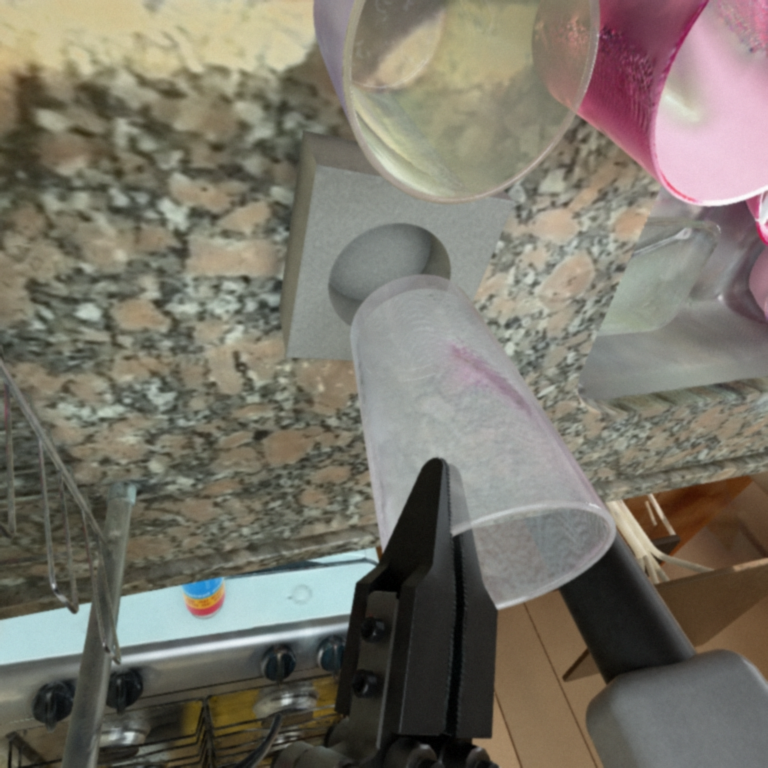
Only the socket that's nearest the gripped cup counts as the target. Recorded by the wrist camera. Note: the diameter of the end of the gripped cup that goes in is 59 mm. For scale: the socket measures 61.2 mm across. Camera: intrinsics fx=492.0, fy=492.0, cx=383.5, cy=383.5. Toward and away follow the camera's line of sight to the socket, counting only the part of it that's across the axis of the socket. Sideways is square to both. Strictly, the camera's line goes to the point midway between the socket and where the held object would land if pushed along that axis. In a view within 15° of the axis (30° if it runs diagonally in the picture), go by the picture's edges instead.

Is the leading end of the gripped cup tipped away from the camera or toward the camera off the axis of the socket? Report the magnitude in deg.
1° toward

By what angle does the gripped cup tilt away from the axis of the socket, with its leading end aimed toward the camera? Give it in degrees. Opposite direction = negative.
1

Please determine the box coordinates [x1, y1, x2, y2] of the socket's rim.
[328, 223, 450, 334]

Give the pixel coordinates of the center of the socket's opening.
(390, 283)

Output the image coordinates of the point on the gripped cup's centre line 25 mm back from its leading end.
(425, 363)

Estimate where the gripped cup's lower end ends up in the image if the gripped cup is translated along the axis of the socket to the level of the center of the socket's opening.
(393, 287)

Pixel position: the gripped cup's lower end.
(411, 325)

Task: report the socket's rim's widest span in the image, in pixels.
127

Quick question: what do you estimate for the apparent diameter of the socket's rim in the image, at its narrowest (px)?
106

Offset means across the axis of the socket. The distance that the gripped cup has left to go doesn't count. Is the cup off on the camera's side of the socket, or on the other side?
the other side

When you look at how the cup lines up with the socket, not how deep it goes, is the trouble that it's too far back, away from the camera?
Yes

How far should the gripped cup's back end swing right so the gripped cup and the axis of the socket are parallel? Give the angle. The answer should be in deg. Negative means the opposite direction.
3

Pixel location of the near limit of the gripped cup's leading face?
(389, 279)
